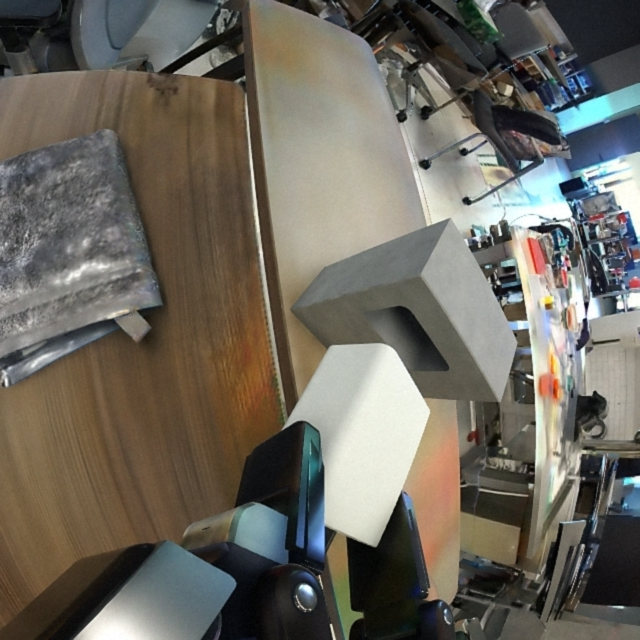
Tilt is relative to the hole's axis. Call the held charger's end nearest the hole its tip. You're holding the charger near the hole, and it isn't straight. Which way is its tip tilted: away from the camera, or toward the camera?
away

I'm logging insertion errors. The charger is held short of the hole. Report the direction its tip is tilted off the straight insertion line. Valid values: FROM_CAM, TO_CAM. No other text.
FROM_CAM

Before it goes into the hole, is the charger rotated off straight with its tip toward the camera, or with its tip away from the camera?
It's rotated with its tip away from the camera.

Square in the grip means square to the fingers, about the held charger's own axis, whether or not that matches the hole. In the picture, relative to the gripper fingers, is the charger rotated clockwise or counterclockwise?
It's rotated clockwise.

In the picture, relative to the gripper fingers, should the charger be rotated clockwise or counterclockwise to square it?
It should be rotated counterclockwise.

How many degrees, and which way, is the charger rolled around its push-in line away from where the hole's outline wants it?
10° clockwise.

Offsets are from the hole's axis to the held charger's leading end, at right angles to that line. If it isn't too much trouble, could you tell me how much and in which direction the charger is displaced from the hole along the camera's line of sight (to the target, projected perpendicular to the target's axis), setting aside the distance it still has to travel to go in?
21 mm toward the camera

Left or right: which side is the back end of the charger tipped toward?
Right
